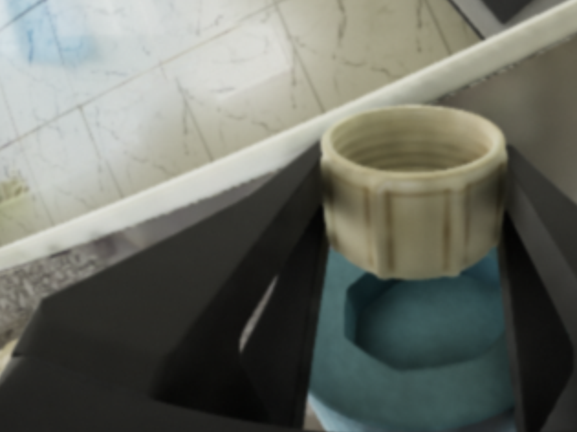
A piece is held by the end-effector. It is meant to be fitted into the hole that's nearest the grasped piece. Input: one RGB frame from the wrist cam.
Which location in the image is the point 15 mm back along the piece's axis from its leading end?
[413, 177]
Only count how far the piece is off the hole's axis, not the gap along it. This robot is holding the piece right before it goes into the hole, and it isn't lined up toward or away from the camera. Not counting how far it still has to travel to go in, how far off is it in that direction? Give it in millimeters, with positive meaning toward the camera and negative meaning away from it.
-4 mm
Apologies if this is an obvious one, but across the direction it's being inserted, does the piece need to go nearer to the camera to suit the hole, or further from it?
nearer
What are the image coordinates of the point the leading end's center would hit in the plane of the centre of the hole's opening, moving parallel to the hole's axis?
[426, 291]
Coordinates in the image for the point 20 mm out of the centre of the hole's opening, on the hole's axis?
[414, 240]
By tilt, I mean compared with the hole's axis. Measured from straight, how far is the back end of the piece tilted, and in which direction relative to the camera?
5°, away from the camera
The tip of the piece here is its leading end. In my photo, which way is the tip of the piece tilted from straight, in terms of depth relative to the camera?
Toward the camera
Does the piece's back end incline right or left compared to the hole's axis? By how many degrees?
9° right
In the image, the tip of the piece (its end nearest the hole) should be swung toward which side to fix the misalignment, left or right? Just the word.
right
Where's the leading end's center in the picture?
[414, 235]
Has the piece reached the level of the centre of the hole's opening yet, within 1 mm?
no
